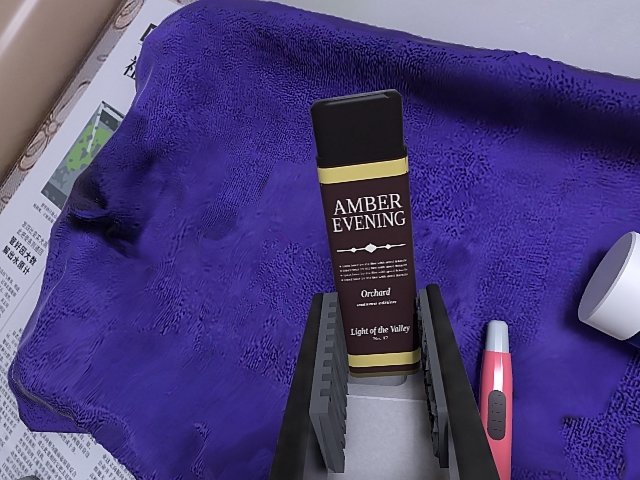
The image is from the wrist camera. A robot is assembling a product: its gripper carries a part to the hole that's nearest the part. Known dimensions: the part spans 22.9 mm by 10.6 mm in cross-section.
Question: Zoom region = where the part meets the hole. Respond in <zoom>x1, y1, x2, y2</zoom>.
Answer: <zoom>250, 60, 590, 400</zoom>
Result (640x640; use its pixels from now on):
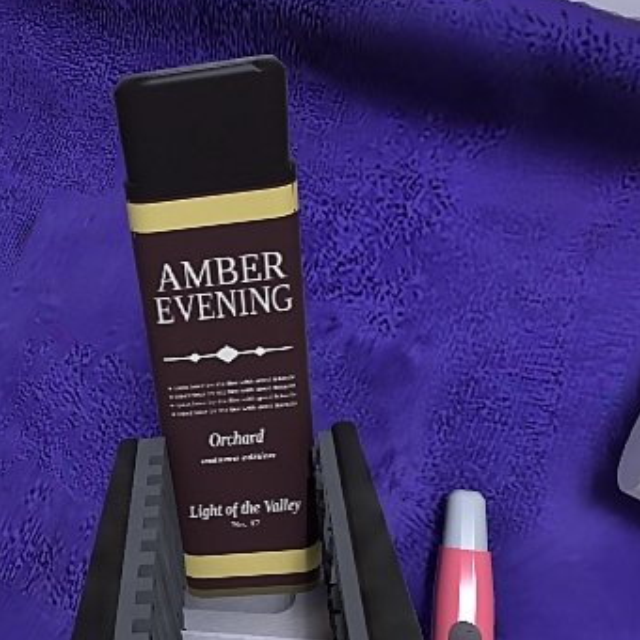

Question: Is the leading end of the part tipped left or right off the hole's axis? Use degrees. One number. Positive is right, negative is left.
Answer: 1

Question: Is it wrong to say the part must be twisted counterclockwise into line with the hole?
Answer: Yes

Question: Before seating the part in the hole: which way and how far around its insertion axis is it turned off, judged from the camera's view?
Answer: counterclockwise 10°

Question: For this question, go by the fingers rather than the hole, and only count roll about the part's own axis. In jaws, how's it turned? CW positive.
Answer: -2°

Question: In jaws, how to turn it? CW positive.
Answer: +2°

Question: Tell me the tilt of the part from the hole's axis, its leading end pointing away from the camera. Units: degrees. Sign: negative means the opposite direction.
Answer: 5

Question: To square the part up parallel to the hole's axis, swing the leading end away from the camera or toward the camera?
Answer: Toward
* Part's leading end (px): x=252, y=576
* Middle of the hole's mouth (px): x=224, y=589
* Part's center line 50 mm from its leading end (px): x=221, y=298
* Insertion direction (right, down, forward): [0.13, 0.94, 0.30]
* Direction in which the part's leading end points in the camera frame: [0.14, 0.91, 0.38]
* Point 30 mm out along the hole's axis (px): x=206, y=427
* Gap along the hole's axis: 2 mm
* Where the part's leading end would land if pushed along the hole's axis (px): x=253, y=587
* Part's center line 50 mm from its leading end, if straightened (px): x=224, y=288
